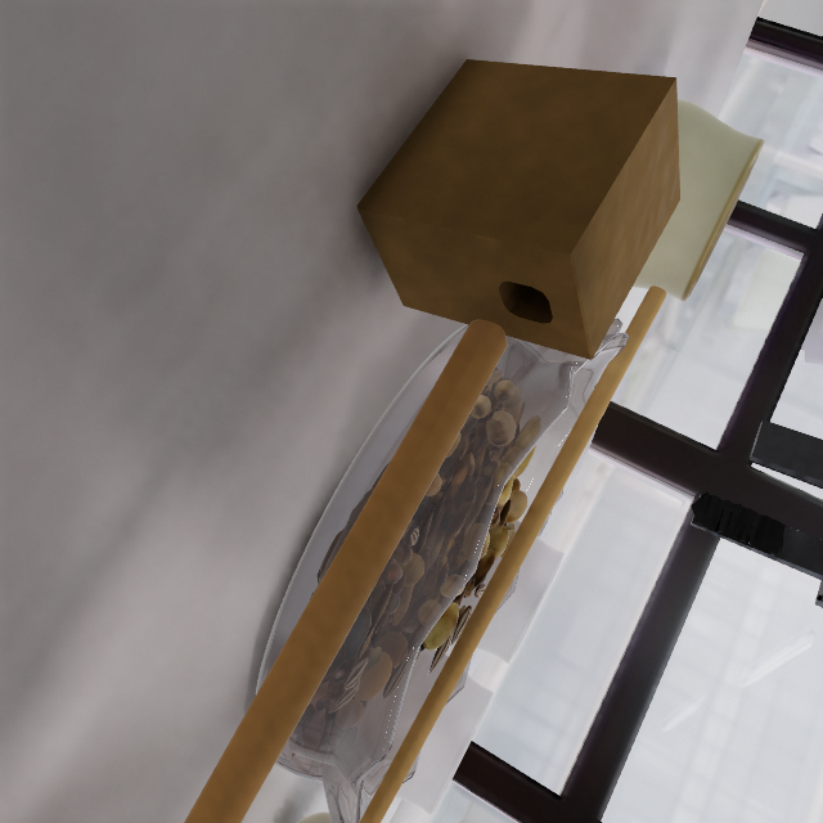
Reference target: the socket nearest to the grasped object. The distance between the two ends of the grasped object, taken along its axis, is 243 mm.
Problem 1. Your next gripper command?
Tilt the grasped object's back end 2° to the left, pivoting on its leading end. Move the grasped object 3 mm to the right and 2 mm toward the viewer. Then guide it straight in.
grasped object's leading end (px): (491, 330)
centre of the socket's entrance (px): (525, 302)
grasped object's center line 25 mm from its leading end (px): (426, 445)
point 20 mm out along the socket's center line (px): (473, 388)
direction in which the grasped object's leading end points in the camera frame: [0.48, -0.82, 0.31]
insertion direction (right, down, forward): [0.50, -0.79, 0.34]
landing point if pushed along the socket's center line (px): (510, 300)
